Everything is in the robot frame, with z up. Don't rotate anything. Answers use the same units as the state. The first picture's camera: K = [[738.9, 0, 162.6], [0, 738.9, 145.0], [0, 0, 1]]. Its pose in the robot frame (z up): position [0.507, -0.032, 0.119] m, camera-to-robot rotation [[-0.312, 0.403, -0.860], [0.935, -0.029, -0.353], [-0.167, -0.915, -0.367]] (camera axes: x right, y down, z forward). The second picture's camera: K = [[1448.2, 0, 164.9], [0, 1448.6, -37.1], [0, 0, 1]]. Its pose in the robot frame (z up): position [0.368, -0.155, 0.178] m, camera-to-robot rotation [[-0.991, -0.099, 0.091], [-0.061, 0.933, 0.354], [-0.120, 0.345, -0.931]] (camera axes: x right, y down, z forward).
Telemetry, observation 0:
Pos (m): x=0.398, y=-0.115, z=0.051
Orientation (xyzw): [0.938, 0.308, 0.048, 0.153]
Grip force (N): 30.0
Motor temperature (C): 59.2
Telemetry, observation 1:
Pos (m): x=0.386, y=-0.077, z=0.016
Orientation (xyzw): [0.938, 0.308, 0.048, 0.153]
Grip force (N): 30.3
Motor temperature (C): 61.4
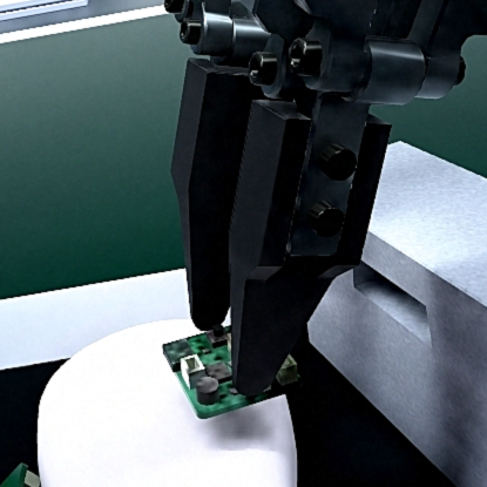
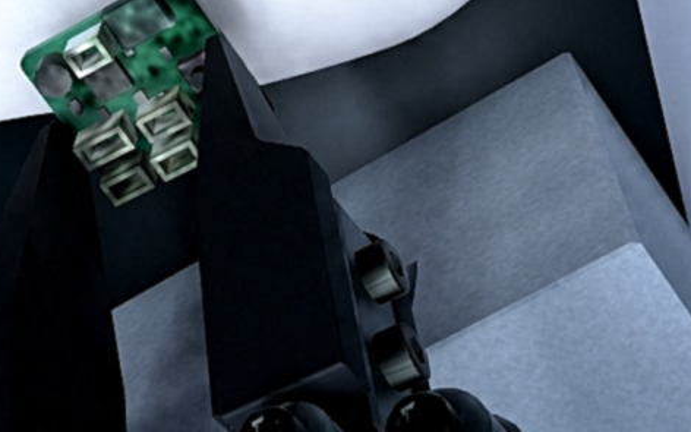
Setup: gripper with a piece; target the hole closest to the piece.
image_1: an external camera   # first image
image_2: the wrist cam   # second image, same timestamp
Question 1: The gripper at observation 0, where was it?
x=0.398, y=-0.115, z=0.051
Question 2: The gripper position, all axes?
x=0.386, y=-0.077, z=0.016
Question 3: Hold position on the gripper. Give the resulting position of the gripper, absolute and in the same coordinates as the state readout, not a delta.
x=0.386, y=-0.077, z=0.016
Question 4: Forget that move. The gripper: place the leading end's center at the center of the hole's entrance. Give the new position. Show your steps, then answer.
Now at x=0.386, y=-0.077, z=0.016
Move by x=-0.019, y=0.022, z=0.000
x: 0.386 - 0.019 = 0.367
y: -0.077 + 0.022 = -0.055
z: 0.016 + 0.000 = 0.016
So: x=0.367, y=-0.055, z=0.016
